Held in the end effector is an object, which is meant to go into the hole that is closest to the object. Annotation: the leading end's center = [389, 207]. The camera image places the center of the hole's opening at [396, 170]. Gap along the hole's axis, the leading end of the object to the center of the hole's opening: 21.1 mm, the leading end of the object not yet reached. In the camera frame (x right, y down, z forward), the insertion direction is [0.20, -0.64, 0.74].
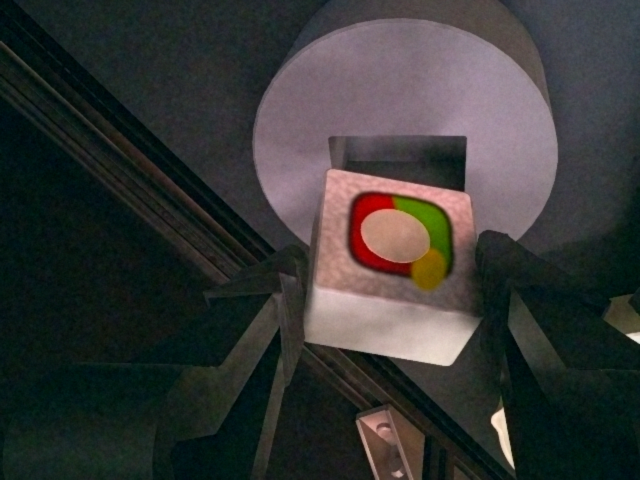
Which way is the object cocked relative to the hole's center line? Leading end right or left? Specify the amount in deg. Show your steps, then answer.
Leading end at [389, 207]
30 mm back along its center line: [386, 303]
If it were straight, that would be at [373, 288]
The difference has a component of 15.3 px right
At about 4.52 px/mm, that's 15.3 / 4.52 = 3.4 mm
Its rear end leans asin(3.4 / 30) = 7° that way, so its leading end points left
Answer: 7° left
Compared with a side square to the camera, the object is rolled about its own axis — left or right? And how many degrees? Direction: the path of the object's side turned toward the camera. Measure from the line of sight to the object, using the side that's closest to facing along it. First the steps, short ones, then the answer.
Across its leading end, its midline runs from [319, 194] to [457, 219]
Square to the camera, that would run from [318, 205] to [461, 208]
So it's rolled about 13° right
Answer: 13° right
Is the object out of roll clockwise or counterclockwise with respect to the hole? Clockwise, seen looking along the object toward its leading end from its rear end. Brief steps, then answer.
Across its leading end, its midline runs from [319, 194] to [457, 219]
Matched to the hole, that would run from [319, 209] to [461, 205]
So it's rolled about 17° clockwise
Answer: clockwise
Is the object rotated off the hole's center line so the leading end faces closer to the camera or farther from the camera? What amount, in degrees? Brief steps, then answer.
Leading end at [389, 207]
30 mm back along its center line: [386, 303]
If it were straight, that would be at [373, 288]
The difference has a component of 13.4 px farther from the camera
At about 3.15 px/mm, that's 13.4 / 3.15 = 4.3 mm
Its rear end leans asin(4.3 / 30) = 8° that way, so its leading end points closer to the camera
Answer: 8° closer
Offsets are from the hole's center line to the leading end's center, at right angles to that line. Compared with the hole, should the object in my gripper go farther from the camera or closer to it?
It should go farther from the camera.
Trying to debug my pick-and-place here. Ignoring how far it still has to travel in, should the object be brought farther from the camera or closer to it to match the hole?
Farther
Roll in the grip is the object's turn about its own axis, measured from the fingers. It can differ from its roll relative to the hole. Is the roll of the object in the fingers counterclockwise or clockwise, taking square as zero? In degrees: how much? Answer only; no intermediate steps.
14° clockwise
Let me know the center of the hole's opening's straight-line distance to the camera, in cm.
17.3 cm
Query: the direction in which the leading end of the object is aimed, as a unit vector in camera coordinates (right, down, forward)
[0.09, -0.75, 0.65]
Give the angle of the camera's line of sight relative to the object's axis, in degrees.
46
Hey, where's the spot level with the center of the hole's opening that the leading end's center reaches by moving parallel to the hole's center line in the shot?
[397, 163]
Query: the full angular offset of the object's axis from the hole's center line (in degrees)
10
